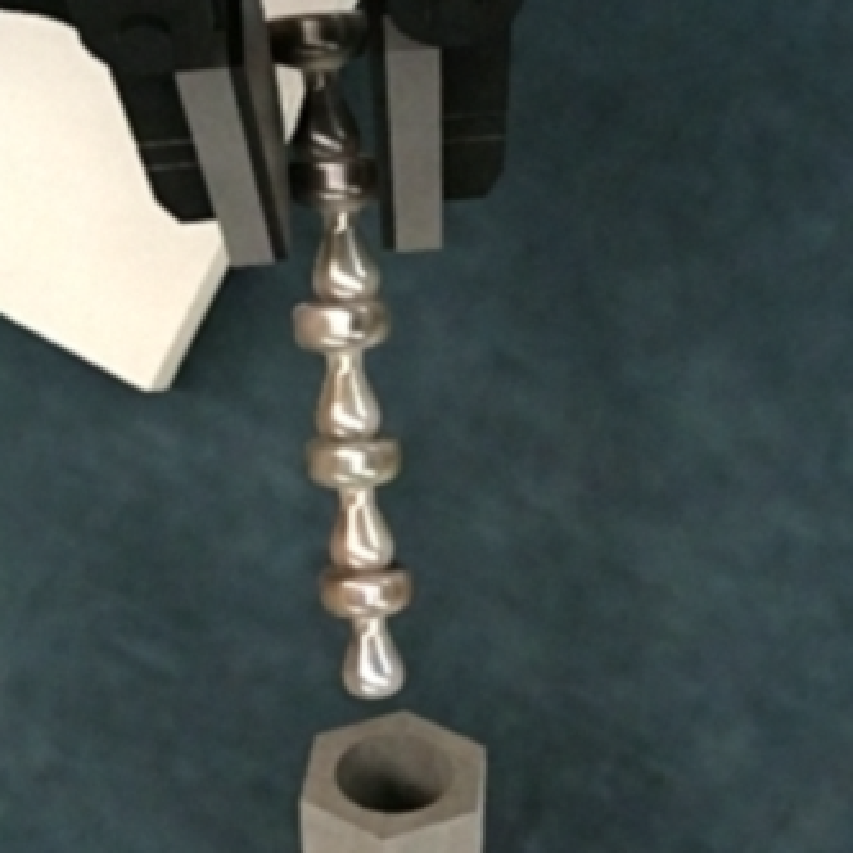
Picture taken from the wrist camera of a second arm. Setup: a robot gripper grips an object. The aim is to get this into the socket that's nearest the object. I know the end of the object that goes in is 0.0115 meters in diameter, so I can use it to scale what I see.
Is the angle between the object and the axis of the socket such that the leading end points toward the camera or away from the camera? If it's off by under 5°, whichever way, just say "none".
toward

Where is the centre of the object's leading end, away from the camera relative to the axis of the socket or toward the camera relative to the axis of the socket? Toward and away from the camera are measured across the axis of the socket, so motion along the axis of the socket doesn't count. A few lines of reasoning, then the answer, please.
Leading end at [375, 692], socket at [394, 772]
Gap along the axis ≈ 9.3 mm
Pushed straight in, it lands at [376, 748]
Its miss has a component of 24.6 px away from the camera
Scale that way ≈ 5.07 px/mm
Offset = 24.6 / 5.07 = 4.9 mm
Answer: away

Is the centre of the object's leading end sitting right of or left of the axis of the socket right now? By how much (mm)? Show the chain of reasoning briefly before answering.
Leading end at [375, 692], socket at [394, 772]
Gap along the axis ≈ 9.3 mm
Pushed straight in, it lands at [376, 748]
Its miss has a component of 17.3 px left
Scale that way ≈ 7.75 px/mm
Offset = 17.3 / 7.75 = 2.2 mm
Answer: left, 2.2 mm

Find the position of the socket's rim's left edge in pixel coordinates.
[333, 773]

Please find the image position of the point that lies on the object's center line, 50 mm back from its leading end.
[339, 284]

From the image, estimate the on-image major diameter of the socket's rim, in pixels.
120 px

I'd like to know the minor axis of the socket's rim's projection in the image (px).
80 px

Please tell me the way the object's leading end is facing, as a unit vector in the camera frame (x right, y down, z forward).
[0.09, 0.93, 0.35]

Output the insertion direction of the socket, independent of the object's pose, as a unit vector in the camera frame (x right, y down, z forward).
[0.02, 0.76, 0.65]

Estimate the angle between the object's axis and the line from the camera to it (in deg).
72°

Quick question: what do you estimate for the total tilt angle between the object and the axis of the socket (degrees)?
21°
